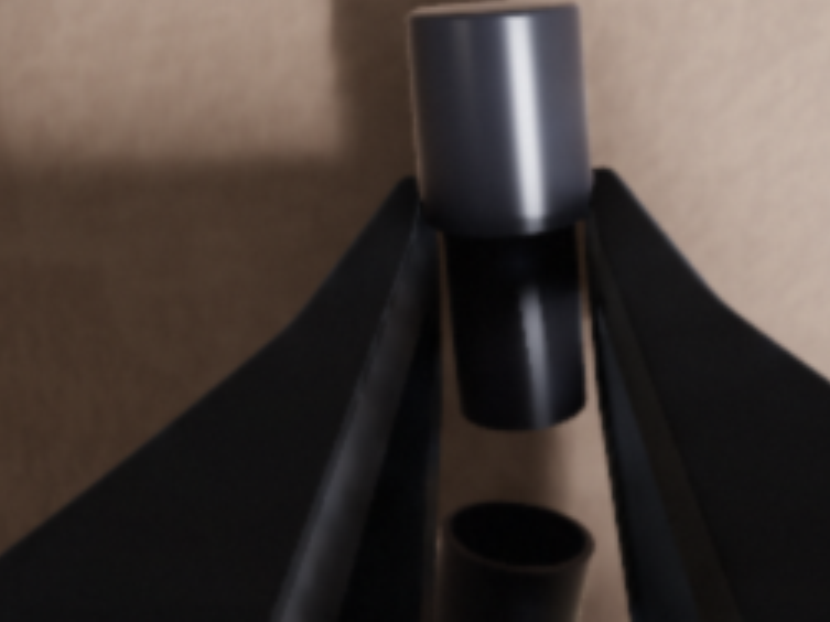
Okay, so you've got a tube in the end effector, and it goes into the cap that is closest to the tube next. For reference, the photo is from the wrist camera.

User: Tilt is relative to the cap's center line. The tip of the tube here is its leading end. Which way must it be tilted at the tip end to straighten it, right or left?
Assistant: left
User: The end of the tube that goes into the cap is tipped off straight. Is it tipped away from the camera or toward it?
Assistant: away
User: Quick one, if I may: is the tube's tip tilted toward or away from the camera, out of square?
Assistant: Away
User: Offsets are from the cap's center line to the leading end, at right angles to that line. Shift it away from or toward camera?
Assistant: Away
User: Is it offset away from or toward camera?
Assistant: Toward
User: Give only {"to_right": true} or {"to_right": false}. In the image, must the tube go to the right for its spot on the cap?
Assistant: {"to_right": true}
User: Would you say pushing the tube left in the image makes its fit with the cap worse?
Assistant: Yes
